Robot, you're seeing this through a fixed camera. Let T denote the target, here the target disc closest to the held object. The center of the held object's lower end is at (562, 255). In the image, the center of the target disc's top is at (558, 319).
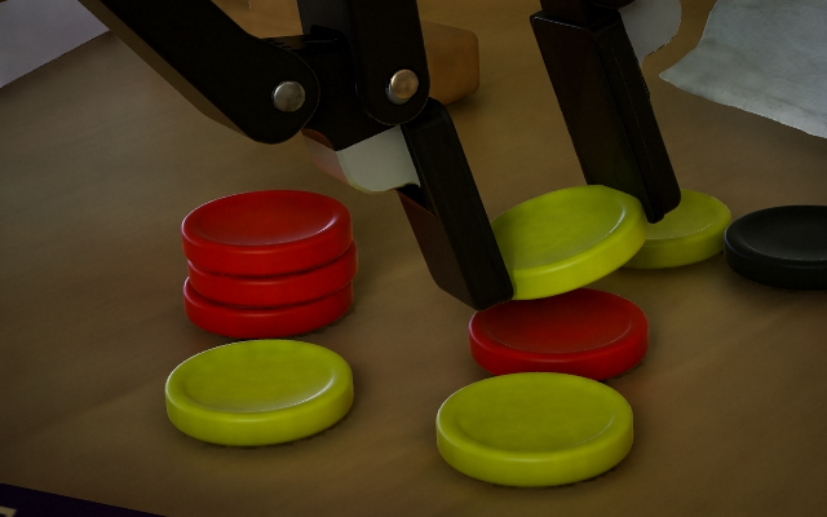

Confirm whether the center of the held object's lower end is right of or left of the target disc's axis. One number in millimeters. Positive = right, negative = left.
1.0
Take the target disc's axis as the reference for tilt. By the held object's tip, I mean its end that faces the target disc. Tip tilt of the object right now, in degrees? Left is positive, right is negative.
-16°
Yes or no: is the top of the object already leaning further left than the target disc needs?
yes
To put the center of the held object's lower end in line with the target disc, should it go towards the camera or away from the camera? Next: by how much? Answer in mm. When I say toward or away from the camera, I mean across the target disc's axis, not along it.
towards, 0.2 mm
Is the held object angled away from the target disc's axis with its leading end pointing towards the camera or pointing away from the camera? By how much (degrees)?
away, 3 degrees
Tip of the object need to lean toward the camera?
Yes
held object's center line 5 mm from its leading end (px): (553, 230)
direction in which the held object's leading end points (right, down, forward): [0.32, 0.86, 0.39]
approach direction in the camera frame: [0.05, 0.93, 0.38]
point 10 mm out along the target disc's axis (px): (557, 267)
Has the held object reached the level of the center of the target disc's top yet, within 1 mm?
no
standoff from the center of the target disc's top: 12.2 mm
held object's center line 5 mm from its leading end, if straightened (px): (561, 228)
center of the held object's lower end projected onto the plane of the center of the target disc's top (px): (563, 319)
